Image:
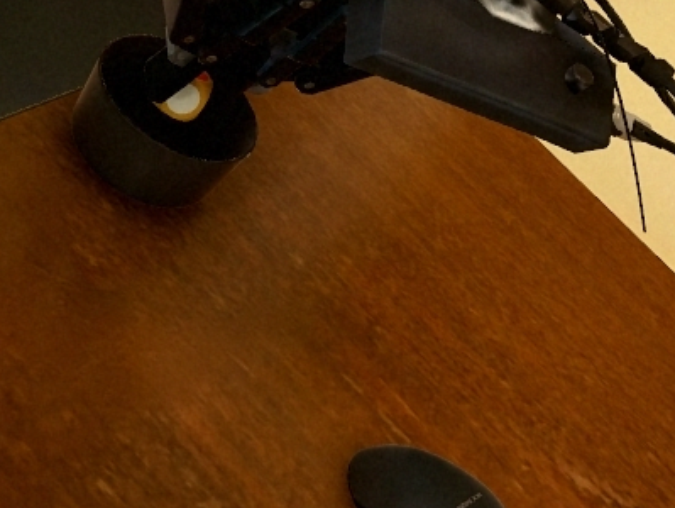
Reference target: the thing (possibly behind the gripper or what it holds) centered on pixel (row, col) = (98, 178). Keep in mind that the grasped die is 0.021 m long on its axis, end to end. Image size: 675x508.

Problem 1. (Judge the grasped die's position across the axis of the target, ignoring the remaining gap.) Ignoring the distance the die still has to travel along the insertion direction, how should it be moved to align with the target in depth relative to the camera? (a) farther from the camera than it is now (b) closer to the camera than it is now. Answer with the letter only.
a
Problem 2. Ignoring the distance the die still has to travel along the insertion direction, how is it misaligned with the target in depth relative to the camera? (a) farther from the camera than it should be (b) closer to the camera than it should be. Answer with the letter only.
b
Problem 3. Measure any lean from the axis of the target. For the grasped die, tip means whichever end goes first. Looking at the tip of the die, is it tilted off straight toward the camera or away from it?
Toward
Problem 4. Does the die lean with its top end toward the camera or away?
away
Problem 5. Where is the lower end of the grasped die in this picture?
(169, 108)
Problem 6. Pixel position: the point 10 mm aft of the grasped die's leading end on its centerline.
(180, 90)
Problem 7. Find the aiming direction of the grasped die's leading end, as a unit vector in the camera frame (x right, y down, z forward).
[-0.56, 0.78, 0.27]
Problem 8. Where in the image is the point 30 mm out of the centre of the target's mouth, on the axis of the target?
(211, 53)
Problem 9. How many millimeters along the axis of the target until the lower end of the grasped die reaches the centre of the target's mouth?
2.4 mm
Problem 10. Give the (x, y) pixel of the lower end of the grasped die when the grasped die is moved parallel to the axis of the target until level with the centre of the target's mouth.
(166, 111)
